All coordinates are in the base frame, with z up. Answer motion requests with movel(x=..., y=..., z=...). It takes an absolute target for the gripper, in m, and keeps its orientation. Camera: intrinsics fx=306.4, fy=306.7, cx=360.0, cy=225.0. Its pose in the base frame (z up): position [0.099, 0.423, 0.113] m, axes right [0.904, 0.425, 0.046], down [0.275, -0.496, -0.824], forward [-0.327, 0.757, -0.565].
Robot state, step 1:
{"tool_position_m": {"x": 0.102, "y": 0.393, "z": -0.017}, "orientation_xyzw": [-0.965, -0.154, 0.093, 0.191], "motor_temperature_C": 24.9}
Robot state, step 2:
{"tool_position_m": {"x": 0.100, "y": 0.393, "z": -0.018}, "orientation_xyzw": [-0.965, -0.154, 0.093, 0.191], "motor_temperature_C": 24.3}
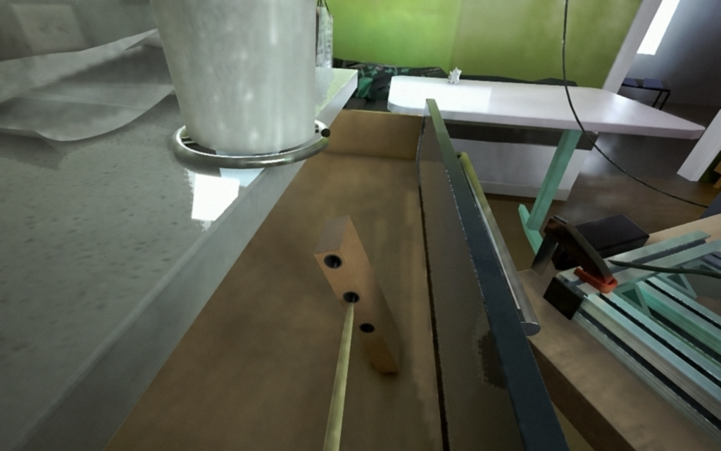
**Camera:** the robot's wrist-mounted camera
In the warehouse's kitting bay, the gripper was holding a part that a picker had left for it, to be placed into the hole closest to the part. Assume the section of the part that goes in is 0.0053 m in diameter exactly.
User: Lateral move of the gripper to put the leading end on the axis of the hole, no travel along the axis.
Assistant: movel(x=0.100, y=0.393, z=-0.015)

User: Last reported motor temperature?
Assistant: 24.3 C

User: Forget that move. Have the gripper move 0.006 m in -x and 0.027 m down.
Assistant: movel(x=0.094, y=0.393, z=-0.045)
